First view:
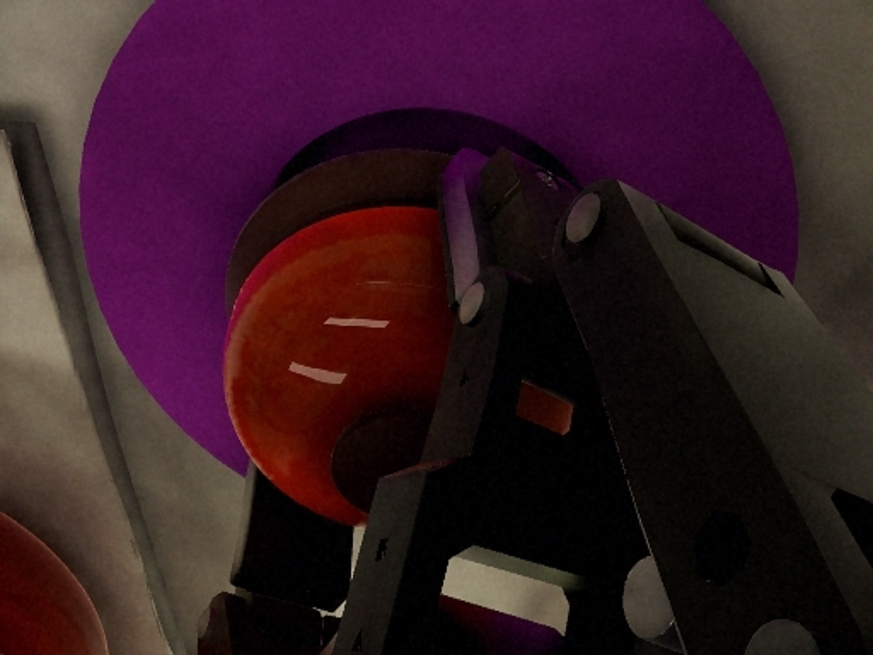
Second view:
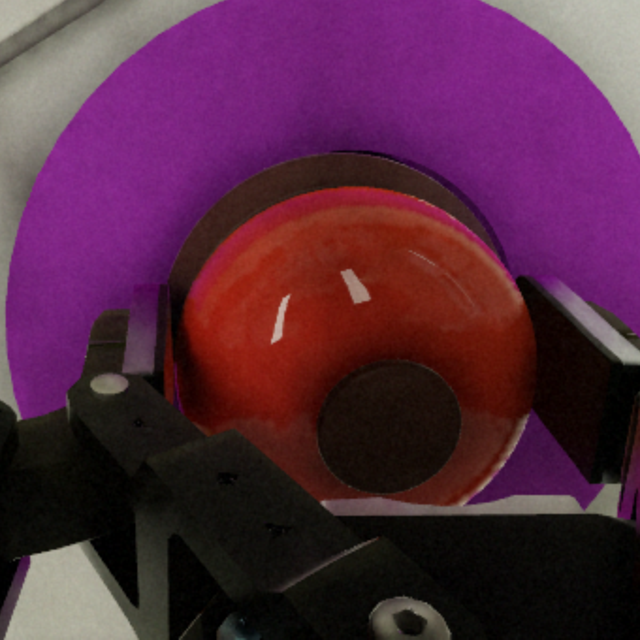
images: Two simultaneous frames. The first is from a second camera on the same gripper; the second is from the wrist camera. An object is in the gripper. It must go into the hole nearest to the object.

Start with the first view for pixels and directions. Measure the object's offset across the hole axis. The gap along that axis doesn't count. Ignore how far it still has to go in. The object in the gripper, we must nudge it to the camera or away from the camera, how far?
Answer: To the camera, 4 mm.

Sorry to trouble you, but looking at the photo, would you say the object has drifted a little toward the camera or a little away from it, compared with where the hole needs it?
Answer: away

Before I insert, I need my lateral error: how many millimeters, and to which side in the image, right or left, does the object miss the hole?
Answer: 3 mm, left

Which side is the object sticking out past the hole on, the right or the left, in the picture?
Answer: left

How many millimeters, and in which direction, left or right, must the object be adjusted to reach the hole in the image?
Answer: 3 mm, right

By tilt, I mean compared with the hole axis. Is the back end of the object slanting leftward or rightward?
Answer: It slants rightward.

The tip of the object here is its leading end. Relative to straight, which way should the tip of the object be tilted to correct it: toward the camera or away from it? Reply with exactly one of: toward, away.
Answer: away

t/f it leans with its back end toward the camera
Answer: false

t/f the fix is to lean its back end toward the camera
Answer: true
